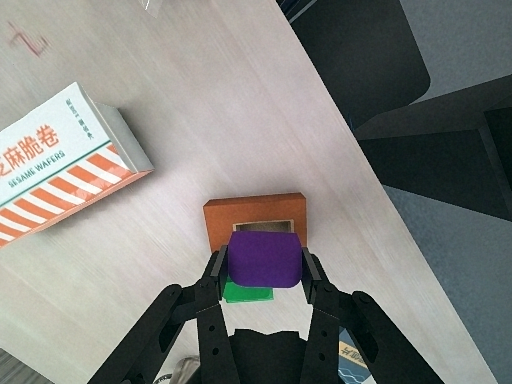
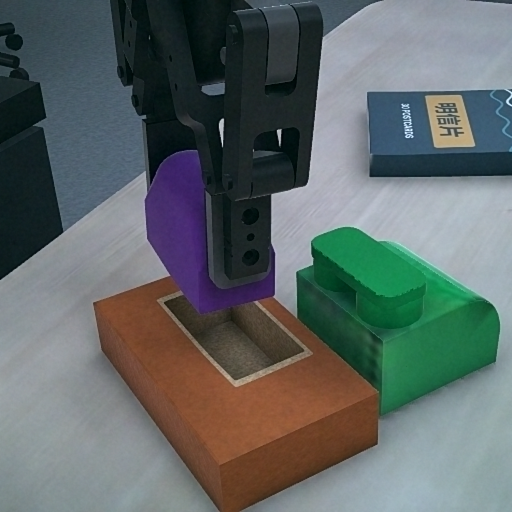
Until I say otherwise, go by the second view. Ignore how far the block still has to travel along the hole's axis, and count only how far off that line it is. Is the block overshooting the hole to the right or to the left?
left
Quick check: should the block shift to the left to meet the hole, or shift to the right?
It should shift to the right.
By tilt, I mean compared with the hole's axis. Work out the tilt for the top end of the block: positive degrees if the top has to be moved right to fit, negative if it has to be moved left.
-3.7°
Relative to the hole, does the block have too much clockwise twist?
Yes.
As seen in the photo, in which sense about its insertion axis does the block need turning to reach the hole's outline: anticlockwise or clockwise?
anticlockwise
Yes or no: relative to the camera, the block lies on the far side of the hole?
No
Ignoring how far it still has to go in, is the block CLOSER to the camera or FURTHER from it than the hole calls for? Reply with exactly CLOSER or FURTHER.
CLOSER
